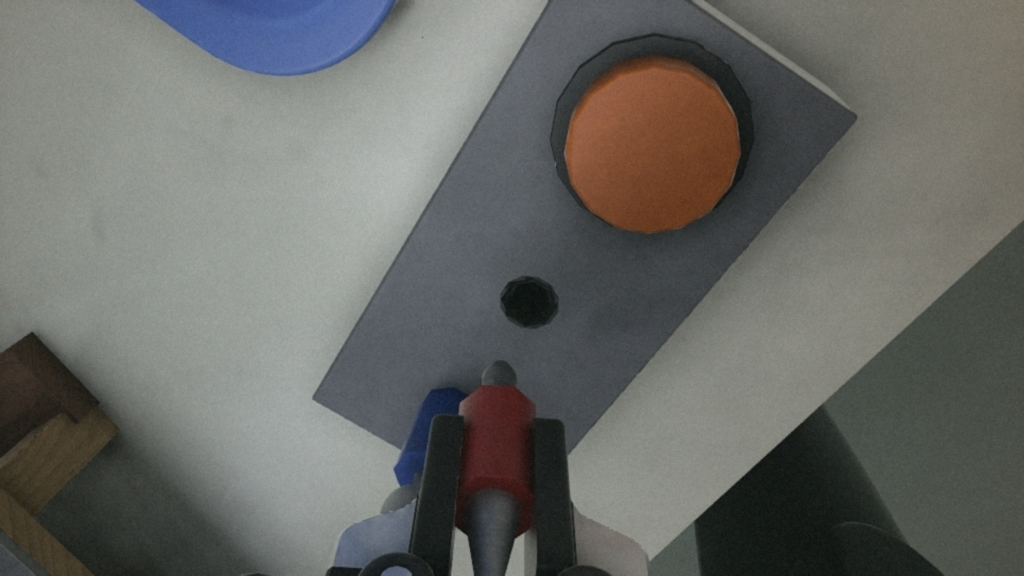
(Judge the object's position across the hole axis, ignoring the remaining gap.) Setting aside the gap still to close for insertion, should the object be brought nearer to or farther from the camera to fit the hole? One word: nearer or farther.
nearer
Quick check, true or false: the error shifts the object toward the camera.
False
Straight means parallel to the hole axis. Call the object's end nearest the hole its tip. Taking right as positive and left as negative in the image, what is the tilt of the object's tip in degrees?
-7°
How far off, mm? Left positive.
3 mm
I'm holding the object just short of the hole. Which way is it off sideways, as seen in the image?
Left.
